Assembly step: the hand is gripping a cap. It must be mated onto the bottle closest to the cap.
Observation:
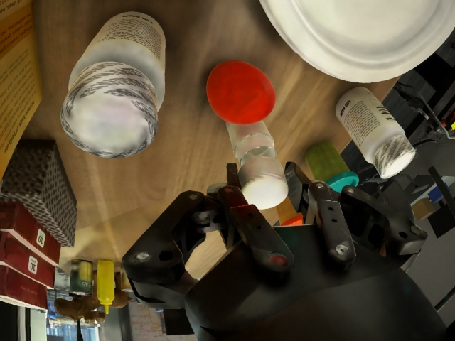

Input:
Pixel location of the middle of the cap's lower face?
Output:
[260, 174]
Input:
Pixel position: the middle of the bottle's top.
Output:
[258, 159]
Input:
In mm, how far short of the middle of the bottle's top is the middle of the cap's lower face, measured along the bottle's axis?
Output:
15 mm
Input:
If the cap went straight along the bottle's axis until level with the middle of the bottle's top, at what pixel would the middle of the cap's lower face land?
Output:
[254, 158]
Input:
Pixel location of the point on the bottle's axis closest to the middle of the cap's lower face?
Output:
[264, 175]
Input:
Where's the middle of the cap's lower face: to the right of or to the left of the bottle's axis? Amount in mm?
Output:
2 mm left
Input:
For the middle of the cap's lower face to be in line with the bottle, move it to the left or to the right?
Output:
Right
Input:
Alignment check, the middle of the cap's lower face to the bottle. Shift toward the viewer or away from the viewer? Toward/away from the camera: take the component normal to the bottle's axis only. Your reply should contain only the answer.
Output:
Away
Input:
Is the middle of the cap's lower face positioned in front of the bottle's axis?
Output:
Yes
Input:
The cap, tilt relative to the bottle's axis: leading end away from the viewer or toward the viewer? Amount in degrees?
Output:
12.3° away
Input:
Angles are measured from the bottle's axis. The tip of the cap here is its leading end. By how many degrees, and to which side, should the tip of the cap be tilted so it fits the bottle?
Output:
4.6° to the left
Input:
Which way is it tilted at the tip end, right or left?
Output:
right
